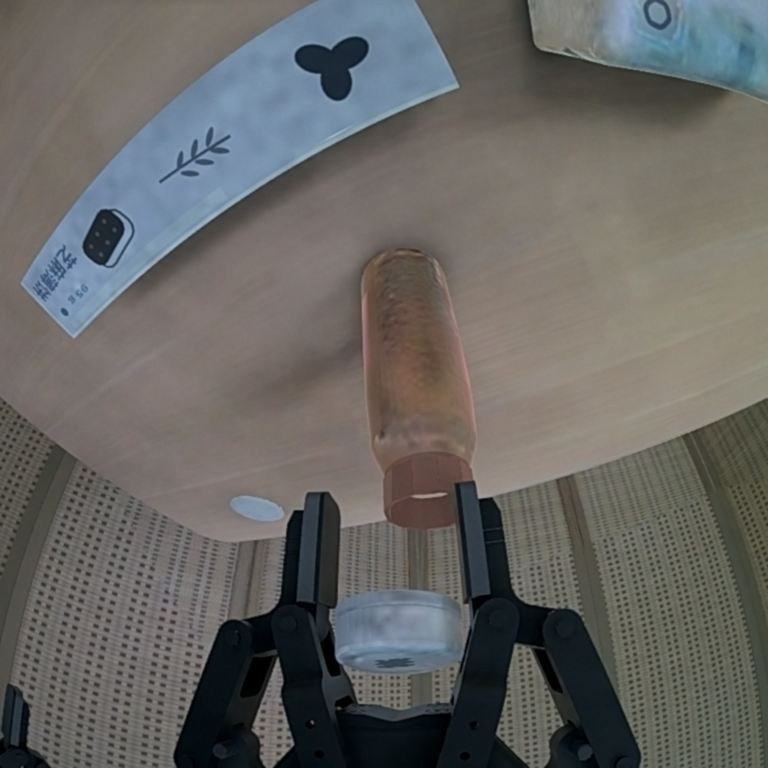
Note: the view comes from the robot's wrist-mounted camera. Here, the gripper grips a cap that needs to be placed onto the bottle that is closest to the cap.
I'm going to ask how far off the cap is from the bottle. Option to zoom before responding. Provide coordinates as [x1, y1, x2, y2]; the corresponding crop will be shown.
[250, 440, 510, 700]
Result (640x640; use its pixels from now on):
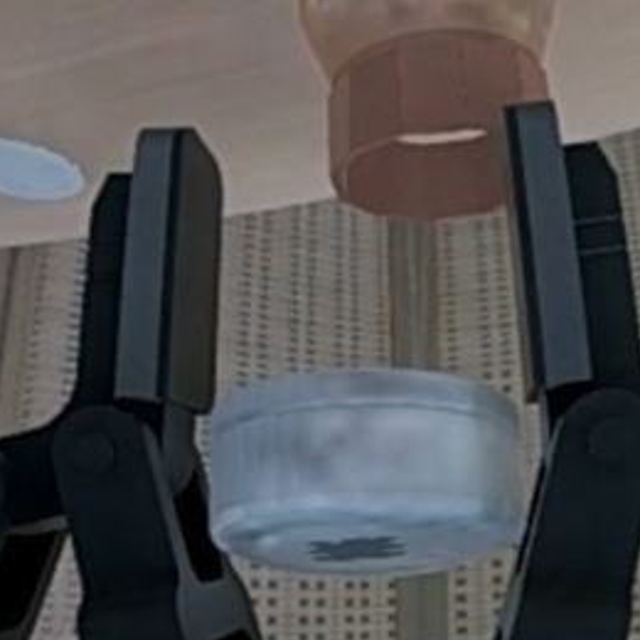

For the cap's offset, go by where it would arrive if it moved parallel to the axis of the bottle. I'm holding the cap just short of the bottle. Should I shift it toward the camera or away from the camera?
I should shift it away from the camera.

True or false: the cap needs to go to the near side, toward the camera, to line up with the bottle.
False

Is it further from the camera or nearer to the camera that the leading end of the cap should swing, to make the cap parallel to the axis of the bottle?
nearer

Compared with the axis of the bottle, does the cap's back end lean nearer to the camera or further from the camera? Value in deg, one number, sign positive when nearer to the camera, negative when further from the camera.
11

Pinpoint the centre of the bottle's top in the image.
(445, 179)

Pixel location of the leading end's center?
(363, 427)

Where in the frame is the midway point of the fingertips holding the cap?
(352, 175)

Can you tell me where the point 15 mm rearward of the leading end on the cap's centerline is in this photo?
(365, 531)

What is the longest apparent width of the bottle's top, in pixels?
231 px

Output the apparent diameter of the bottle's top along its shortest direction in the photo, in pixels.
93 px

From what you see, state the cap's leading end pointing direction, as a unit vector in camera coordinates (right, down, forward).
[0.01, -0.58, 0.81]

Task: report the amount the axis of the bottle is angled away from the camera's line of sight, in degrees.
66 degrees

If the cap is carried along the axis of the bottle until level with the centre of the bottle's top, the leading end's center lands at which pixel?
(360, 176)

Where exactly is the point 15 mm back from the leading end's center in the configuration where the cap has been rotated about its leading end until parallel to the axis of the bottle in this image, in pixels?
(364, 535)

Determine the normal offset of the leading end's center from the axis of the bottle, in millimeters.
13 mm
